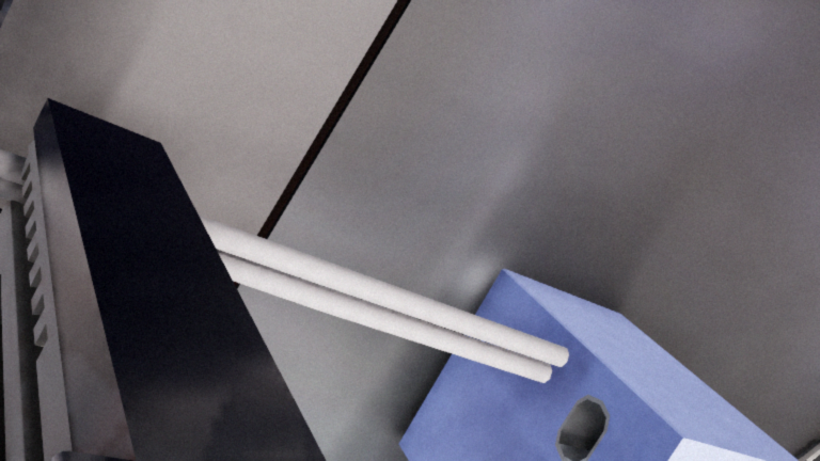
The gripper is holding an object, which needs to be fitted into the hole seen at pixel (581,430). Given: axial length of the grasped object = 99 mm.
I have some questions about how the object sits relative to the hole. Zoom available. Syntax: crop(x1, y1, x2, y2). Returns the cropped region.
crop(340, 151, 650, 461)
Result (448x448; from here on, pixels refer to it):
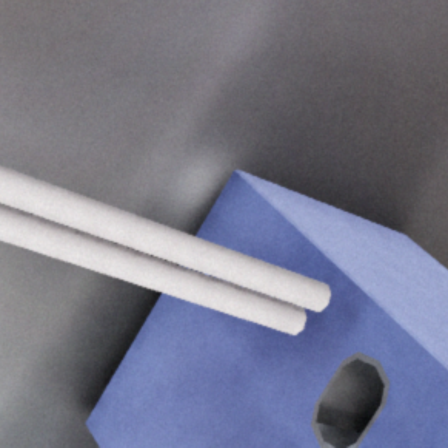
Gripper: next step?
Swing the object's tail end 3.0° to the near side, pivoting on its leading end. Move the object 8.1 mm toward the bottom of the picture and 1.5 mm to the near side. Then push it straight in.
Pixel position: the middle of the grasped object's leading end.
[311, 310]
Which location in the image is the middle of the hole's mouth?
[349, 404]
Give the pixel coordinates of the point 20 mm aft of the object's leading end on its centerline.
[159, 257]
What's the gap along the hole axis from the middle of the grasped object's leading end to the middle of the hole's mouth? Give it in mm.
7.0 mm
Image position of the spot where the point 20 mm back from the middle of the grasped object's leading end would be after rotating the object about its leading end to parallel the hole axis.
[164, 263]
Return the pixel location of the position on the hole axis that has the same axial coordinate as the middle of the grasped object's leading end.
[302, 392]
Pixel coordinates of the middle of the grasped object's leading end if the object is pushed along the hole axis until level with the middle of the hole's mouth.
[357, 324]
